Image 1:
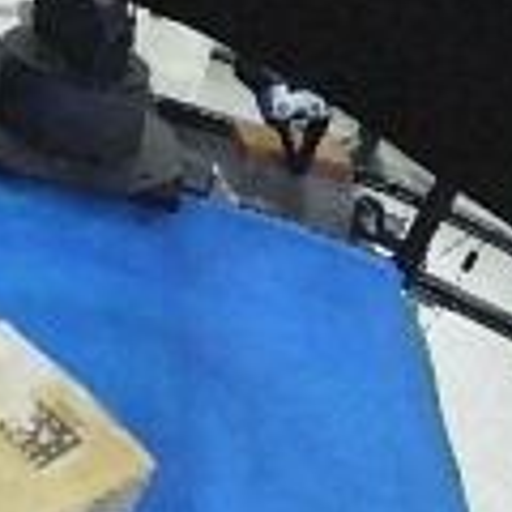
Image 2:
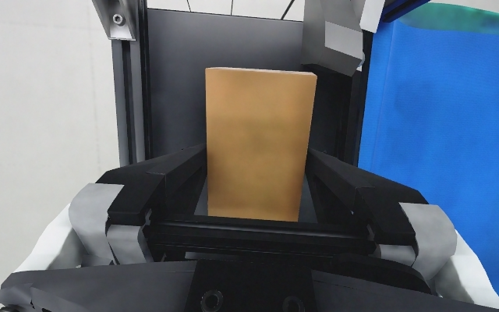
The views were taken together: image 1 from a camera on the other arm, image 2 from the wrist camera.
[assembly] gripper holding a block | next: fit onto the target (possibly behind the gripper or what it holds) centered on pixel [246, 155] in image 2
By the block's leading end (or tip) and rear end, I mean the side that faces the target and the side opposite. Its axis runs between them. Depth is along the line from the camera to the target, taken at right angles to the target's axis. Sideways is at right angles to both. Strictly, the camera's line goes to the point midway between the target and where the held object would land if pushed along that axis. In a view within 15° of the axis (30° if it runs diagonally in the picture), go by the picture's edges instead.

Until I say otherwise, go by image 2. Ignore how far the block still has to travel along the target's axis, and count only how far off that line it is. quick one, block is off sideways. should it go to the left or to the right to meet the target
to the left
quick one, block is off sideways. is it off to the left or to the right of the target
to the right
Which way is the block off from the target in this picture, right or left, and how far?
Right, 7.3 mm
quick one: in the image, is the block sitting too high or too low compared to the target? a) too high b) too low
a
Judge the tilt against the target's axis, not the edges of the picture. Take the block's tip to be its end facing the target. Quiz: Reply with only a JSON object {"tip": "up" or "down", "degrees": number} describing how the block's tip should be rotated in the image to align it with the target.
{"tip": "down", "degrees": 9.3}
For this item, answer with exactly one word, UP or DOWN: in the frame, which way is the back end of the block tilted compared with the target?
DOWN
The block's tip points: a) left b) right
b
